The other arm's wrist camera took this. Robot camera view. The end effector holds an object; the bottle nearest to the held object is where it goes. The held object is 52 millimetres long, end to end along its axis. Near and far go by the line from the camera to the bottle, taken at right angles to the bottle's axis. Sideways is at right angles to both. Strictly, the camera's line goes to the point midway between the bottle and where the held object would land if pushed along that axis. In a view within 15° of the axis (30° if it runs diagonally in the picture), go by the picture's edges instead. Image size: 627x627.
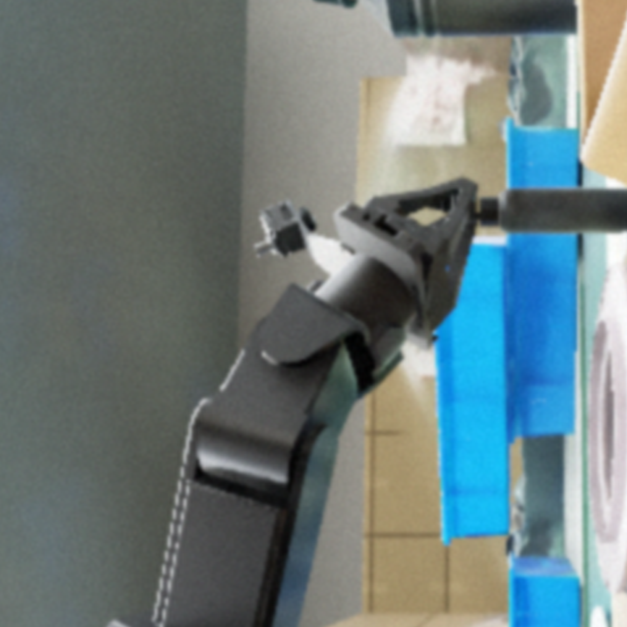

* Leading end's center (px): [476, 202]
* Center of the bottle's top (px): [479, 211]
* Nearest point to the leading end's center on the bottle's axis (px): [476, 211]
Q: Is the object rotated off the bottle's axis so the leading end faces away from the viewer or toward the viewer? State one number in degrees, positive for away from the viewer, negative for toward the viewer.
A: +1
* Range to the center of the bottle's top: 58.2 cm
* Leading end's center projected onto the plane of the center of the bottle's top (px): [479, 202]
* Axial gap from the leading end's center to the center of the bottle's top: 0.002 m
